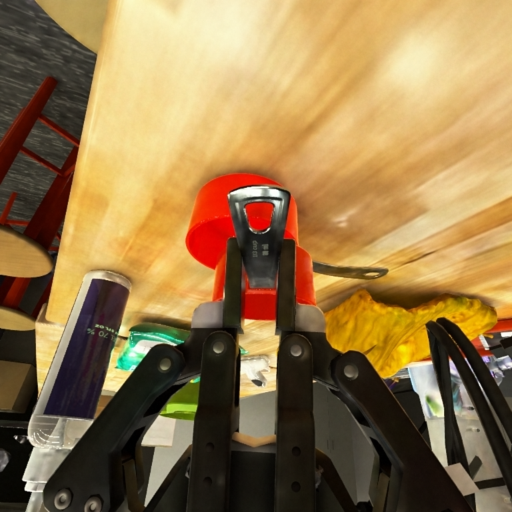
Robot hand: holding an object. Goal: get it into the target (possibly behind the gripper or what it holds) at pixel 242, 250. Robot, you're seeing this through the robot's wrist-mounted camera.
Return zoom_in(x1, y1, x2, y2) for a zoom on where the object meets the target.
zoom_in(170, 160, 400, 390)
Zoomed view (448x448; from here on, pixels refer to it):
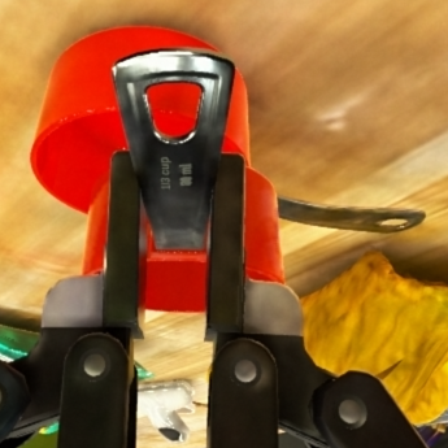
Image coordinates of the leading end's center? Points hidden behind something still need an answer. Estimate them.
(183,193)
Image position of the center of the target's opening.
(140,175)
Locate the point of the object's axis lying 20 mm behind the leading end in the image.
(182,251)
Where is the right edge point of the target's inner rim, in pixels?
(243,183)
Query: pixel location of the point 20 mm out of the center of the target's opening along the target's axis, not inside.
(135,229)
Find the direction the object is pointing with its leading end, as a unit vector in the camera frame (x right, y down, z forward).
[0.03, -0.91, 0.41]
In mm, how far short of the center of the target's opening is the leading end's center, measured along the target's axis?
5.7 mm
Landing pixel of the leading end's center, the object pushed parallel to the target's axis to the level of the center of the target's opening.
(184,178)
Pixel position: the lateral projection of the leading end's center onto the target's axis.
(138,190)
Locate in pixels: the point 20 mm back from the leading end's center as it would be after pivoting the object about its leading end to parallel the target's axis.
(180,248)
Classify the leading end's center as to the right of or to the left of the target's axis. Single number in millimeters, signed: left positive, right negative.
-14.7
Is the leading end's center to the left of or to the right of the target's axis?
Right
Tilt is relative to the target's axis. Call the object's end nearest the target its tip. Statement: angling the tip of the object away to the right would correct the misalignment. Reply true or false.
true
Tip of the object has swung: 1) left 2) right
1
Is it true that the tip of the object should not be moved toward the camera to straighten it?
Yes
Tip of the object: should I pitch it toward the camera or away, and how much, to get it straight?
Away, 7°
